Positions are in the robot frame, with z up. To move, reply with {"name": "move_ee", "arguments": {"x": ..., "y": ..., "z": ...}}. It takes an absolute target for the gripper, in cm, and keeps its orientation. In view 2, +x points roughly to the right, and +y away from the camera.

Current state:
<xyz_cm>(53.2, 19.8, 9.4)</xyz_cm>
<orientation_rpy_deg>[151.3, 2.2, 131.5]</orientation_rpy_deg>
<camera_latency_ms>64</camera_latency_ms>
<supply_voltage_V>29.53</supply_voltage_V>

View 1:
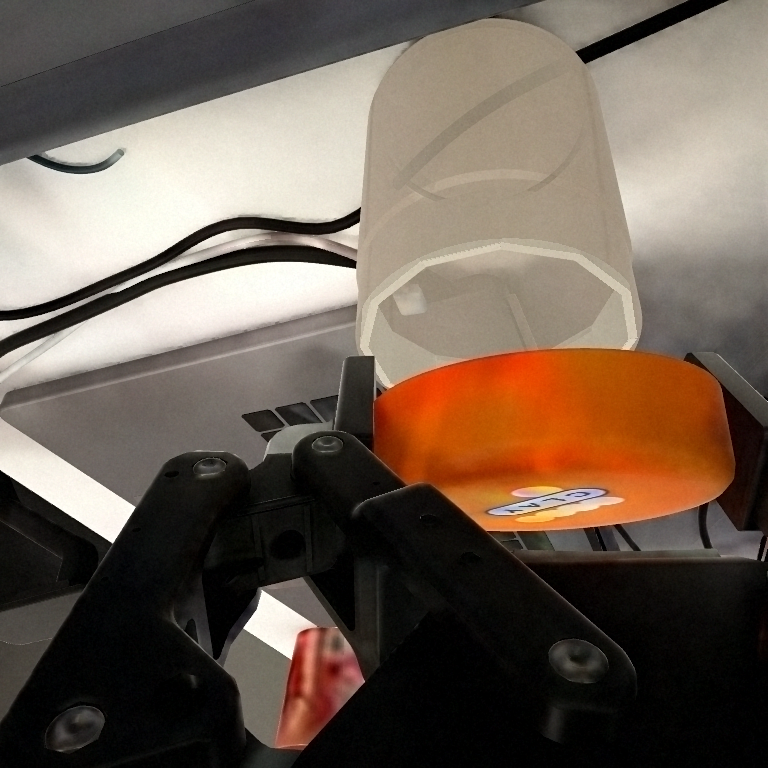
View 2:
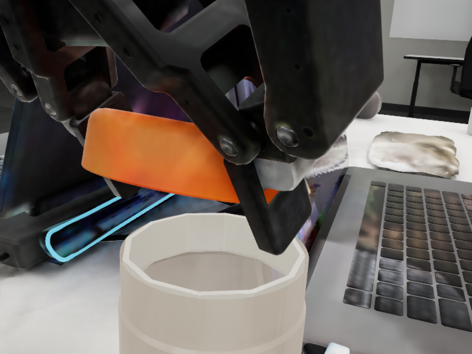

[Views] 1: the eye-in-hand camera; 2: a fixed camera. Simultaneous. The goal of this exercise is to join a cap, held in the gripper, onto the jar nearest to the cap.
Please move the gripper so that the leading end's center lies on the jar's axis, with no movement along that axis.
{"name": "move_ee", "arguments": {"x": 54.1, "y": 19.7, "z": 9.4}}
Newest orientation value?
[151.3, 2.2, 131.5]
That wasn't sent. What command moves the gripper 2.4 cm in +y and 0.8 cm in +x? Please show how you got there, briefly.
Now at (53.2, 19.8, 9.4)
Move by (0.8, 2.4, 0.0)
x: 53.2 + 0.8 = 54.0
y: 19.8 + 2.4 = 22.2
z: 9.4 + 0.0 = 9.4
Answer: {"name": "move_ee", "arguments": {"x": 54.0, "y": 22.2, "z": 9.4}}
